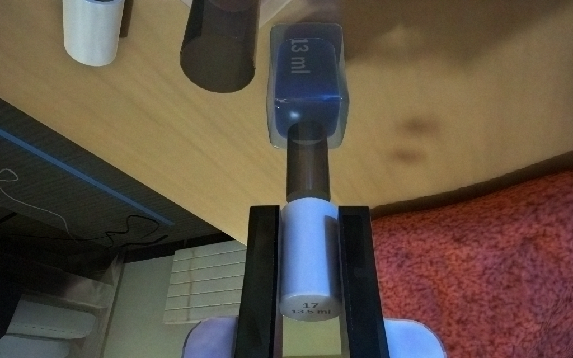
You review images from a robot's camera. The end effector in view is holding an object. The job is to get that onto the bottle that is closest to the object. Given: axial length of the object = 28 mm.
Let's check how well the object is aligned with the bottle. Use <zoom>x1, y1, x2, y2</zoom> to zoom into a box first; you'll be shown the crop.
<zoom>200, 128, 430, 358</zoom>
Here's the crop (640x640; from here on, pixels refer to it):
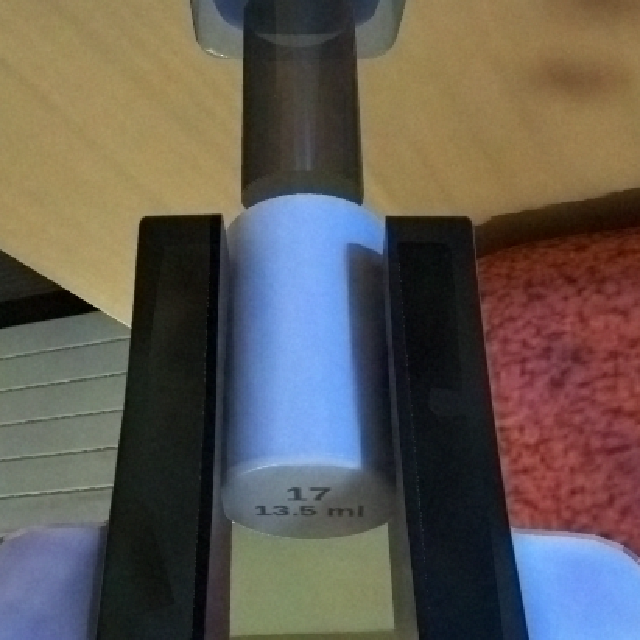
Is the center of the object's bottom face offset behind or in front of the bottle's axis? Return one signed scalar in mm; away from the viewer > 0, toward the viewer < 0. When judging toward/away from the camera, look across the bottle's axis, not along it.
-0.3
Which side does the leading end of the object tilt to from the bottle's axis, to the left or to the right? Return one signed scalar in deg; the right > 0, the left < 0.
1
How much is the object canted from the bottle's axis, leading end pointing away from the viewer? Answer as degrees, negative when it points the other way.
13
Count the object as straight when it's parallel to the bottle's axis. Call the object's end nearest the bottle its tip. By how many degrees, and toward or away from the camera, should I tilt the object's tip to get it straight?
13 degrees, toward the camera.
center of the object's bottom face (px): [305, 245]
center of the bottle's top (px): [302, 199]
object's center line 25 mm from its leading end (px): [308, 476]
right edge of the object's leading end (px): [389, 245]
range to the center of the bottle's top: 10.7 cm
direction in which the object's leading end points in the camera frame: [0.03, -0.73, 0.69]
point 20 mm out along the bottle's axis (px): [306, 383]
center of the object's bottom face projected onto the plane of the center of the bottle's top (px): [304, 198]
